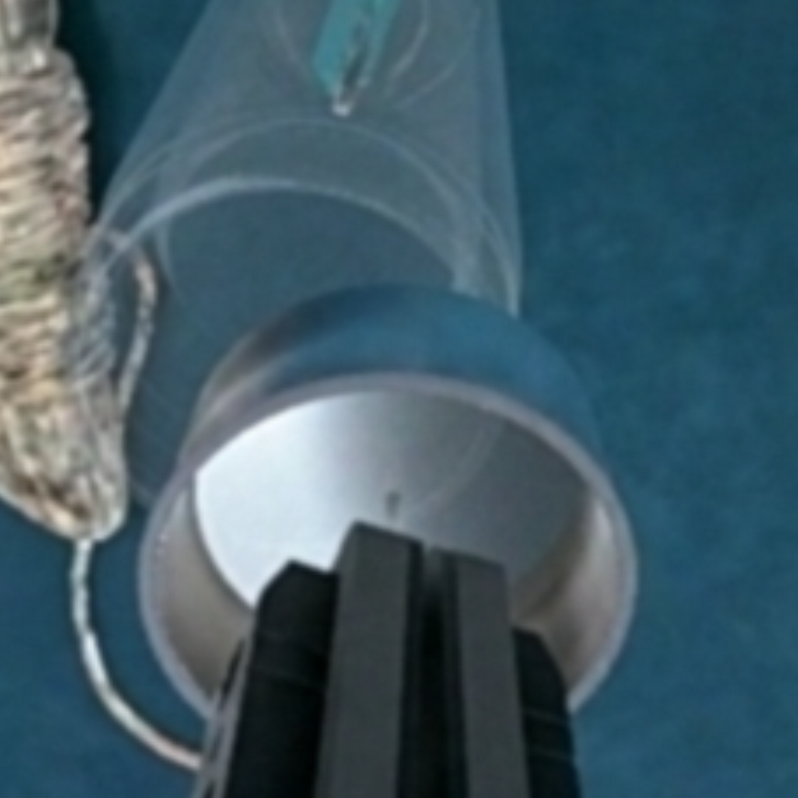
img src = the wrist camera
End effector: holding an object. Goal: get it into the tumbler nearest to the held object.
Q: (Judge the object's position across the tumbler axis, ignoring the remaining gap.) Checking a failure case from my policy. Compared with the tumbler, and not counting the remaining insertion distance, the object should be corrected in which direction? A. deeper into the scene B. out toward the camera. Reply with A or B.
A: A

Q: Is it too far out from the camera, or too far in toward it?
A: Too far in toward the camera, 8.8 mm.

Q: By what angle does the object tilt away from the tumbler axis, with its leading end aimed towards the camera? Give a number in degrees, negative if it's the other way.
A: +0.2

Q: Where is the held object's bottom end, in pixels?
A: [394, 466]

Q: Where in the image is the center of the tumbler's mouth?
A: [289, 373]

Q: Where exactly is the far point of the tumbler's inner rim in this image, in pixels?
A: [269, 537]

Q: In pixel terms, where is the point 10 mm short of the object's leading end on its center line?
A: [392, 519]

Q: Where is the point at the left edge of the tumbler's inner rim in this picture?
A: [87, 349]

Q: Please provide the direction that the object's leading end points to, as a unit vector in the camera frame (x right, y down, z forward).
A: [-0.05, -0.36, 0.93]

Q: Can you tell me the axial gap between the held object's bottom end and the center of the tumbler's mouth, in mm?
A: 31.8

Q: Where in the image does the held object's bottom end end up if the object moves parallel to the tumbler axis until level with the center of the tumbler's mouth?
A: [403, 329]
